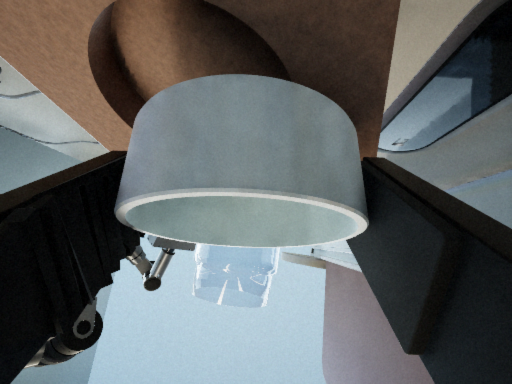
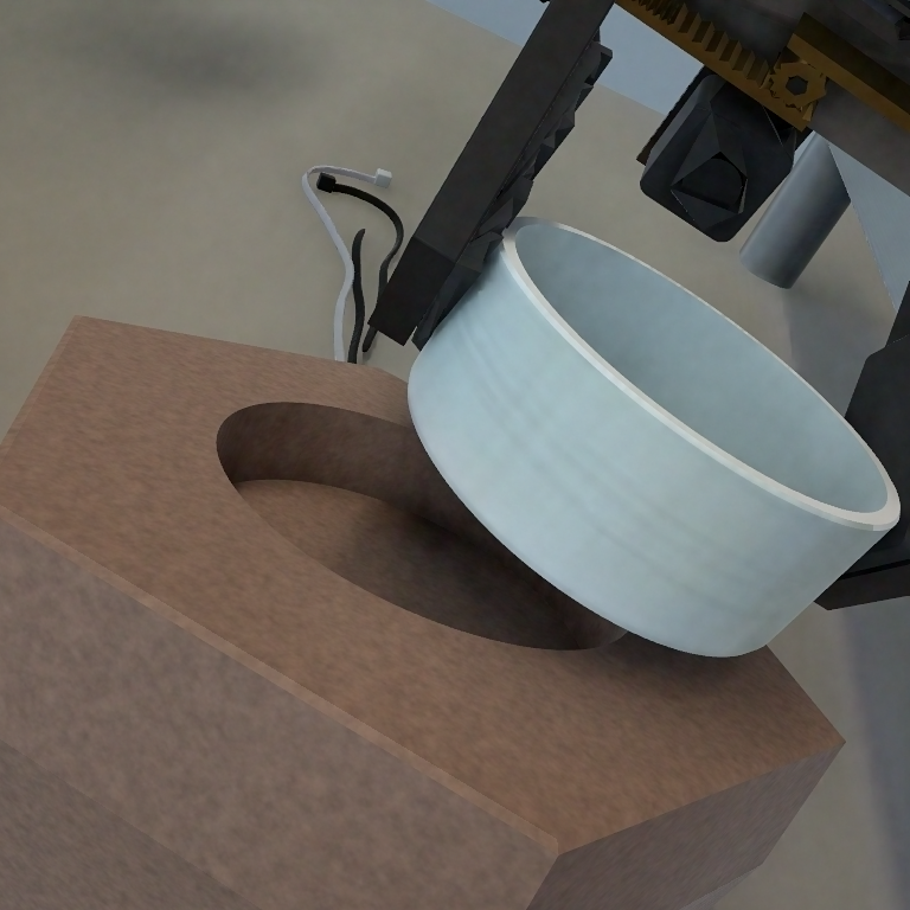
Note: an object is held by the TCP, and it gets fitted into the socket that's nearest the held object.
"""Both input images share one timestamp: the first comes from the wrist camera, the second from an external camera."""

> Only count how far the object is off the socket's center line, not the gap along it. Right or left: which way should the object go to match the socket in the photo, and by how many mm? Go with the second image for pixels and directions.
Left, 21.2 mm
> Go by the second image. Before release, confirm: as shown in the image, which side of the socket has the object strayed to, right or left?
Right
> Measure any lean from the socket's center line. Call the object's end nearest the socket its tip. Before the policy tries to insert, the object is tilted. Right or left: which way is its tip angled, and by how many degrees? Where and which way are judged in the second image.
Left, 9 degrees
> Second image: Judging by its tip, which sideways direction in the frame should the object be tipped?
Right
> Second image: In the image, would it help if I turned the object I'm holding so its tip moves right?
Yes
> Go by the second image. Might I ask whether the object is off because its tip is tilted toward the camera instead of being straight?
No
